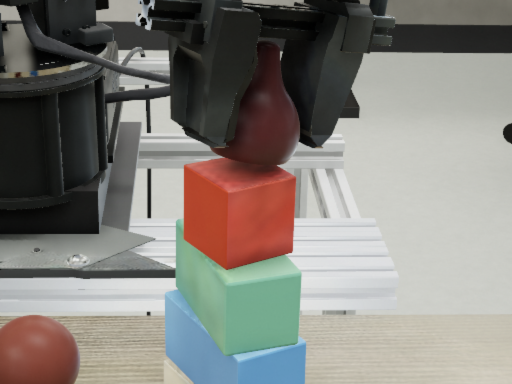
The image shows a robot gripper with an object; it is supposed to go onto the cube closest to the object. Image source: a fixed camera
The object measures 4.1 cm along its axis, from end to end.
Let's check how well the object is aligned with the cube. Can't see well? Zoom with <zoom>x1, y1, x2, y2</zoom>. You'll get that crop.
<zoom>120, 0, 360, 240</zoom>
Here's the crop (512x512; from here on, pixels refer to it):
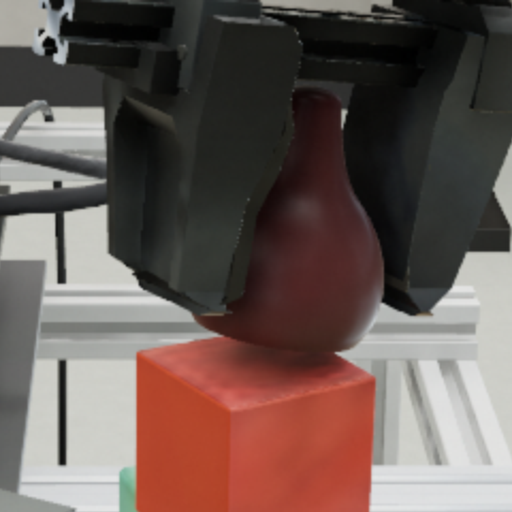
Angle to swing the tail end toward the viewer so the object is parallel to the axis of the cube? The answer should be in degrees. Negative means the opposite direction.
+7
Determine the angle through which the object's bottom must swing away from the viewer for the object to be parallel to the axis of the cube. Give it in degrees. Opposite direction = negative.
+7
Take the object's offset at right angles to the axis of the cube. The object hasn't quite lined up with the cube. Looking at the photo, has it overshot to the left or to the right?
It has overshot to the right.
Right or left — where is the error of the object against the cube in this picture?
Right
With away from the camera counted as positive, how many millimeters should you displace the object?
-2.1 mm
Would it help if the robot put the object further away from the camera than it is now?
No
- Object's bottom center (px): (275, 329)
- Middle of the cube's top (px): (256, 362)
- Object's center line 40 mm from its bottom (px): (315, 90)
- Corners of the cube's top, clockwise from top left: (134, 350), (284, 321), (381, 375), (225, 408)
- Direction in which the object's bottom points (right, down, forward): [-0.16, 0.95, 0.25]
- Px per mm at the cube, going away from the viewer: 2.1
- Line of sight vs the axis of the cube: 69°
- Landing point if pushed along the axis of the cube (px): (274, 358)
